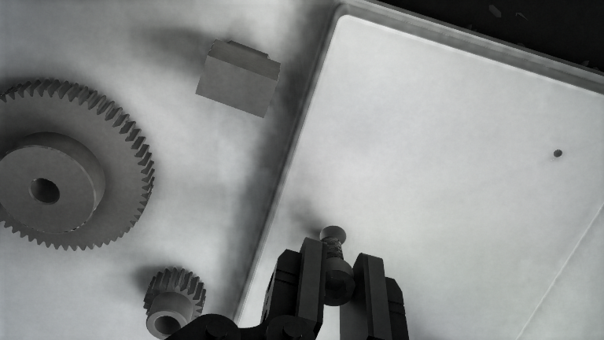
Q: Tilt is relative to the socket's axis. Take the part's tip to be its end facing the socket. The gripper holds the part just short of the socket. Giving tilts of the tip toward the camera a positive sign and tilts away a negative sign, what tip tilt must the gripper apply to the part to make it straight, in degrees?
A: +9.4°
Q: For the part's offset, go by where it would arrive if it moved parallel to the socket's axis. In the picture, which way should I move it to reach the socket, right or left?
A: right
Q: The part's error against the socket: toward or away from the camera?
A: Away
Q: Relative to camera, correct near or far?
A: Near
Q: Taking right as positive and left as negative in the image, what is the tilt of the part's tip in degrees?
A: -2.8°
